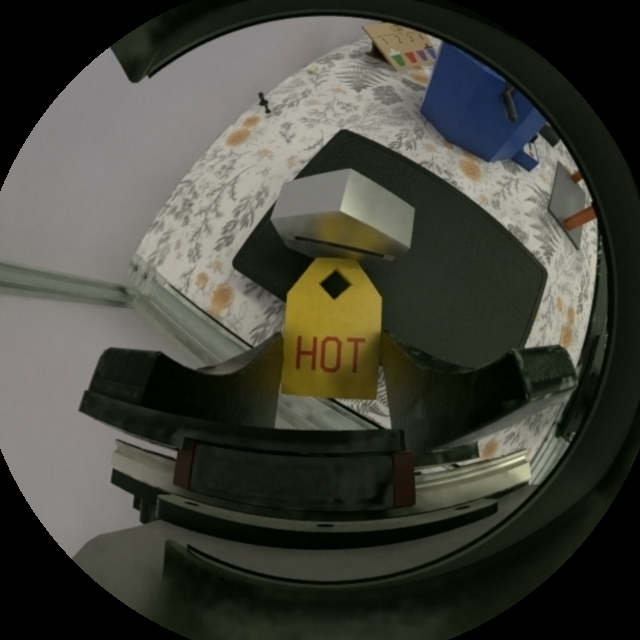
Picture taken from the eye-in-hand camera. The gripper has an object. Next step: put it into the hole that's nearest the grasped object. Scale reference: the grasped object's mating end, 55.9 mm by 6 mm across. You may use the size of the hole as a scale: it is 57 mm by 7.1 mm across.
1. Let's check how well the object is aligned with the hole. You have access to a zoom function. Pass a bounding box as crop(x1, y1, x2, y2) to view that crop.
crop(190, 170, 460, 440)
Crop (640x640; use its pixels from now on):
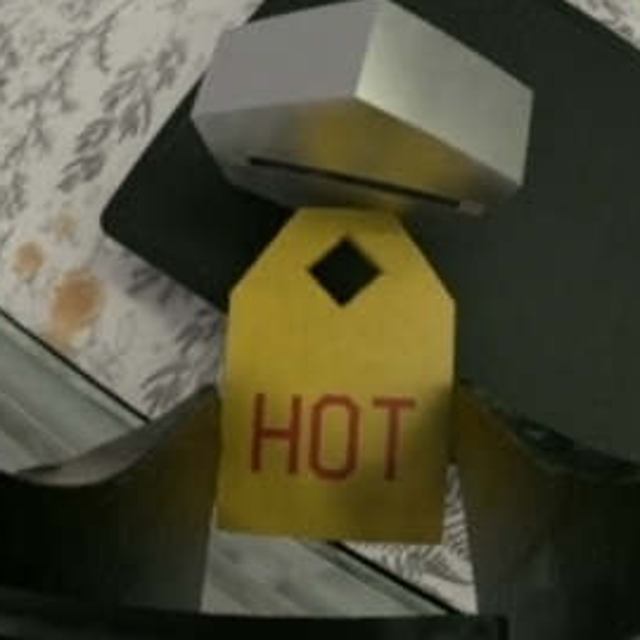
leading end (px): (346, 212)
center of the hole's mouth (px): (352, 180)
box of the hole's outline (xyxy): [244, 155, 462, 209]
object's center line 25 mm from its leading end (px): (342, 296)
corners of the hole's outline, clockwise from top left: (244, 155), (462, 201), (456, 209), (248, 164)
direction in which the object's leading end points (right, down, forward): [0.06, -0.99, 0.12]
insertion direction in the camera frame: [0.23, -0.97, 0.03]
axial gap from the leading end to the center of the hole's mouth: 3.4 mm
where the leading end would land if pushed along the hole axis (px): (348, 202)
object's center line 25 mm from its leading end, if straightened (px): (326, 295)
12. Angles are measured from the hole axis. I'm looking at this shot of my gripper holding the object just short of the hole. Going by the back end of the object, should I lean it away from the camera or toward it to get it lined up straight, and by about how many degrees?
Away from the camera, 5°
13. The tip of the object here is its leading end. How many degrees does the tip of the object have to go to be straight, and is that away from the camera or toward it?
5°, toward the camera
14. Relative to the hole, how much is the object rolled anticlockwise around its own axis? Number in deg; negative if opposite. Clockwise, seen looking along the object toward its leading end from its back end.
+2
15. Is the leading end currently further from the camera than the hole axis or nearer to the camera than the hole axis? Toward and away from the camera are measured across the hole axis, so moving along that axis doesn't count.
further
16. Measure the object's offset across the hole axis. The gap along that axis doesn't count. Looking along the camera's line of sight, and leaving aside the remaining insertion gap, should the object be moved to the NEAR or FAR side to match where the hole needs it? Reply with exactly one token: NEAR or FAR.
NEAR
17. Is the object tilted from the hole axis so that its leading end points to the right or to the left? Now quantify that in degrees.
10° left
